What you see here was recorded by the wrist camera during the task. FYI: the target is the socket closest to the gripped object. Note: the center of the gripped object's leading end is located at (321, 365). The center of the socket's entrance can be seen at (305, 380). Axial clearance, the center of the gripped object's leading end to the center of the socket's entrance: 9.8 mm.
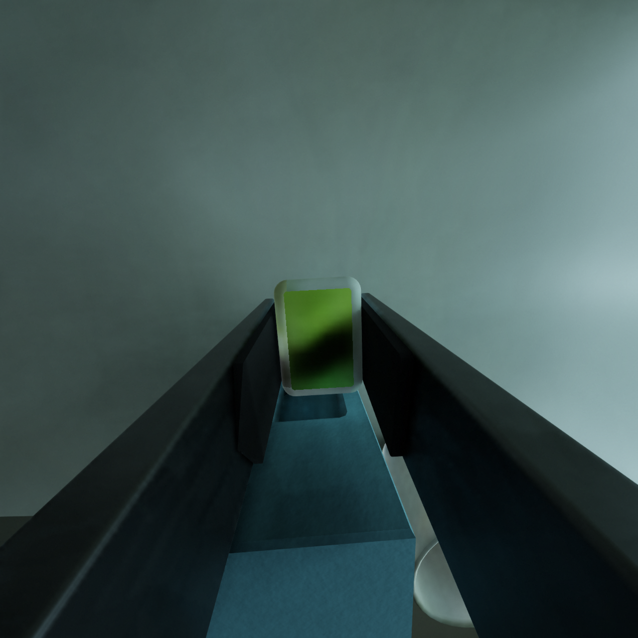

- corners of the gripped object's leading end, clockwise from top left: (298, 348), (341, 346), (360, 394), (286, 399)
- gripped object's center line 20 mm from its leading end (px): (318, 327)
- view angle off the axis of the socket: 62°
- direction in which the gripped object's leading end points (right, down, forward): [0.06, 0.98, 0.18]
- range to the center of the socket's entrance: 12.0 cm
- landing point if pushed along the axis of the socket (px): (322, 383)
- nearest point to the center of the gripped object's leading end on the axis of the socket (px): (304, 363)

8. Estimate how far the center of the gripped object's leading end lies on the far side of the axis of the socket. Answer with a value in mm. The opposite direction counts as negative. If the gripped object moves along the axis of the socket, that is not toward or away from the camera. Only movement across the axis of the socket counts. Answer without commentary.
-5

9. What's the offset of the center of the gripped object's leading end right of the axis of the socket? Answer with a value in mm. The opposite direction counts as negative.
8

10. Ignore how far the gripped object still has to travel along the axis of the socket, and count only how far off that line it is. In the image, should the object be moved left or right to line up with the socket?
Left

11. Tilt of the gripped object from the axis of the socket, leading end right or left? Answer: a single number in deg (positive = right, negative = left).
0
